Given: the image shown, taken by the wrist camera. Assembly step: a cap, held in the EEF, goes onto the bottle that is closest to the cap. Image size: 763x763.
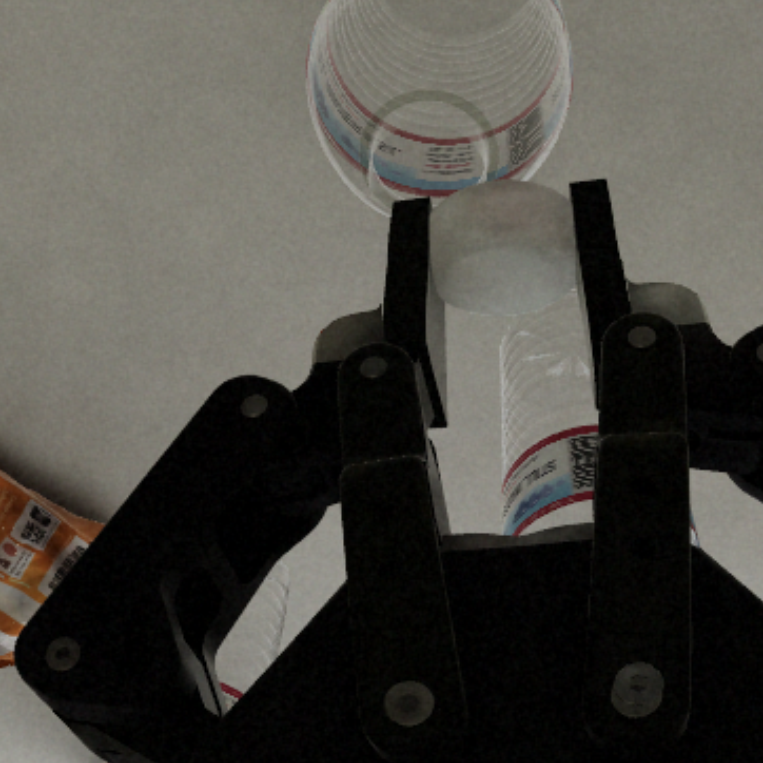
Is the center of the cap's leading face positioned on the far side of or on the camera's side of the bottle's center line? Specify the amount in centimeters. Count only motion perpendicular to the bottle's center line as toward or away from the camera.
Far side, 0.6 cm

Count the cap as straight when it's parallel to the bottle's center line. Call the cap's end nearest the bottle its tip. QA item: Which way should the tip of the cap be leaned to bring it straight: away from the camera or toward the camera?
The tip should be leaned 26° away from the camera.

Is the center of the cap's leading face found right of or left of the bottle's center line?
Right

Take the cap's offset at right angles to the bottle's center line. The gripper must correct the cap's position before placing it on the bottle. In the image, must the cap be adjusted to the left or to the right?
To the left

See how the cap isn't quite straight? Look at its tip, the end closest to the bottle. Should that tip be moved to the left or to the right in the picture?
Right

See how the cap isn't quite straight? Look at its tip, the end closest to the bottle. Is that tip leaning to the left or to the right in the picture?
Left
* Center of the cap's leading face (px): (501, 226)
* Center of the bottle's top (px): (426, 178)
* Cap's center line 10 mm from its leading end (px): (505, 271)
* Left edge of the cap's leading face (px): (424, 229)
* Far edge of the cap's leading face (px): (497, 270)
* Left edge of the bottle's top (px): (367, 177)
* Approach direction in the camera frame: [0.01, -0.39, 0.92]
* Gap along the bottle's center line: 0.8 cm
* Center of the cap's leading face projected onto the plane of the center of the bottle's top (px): (500, 206)
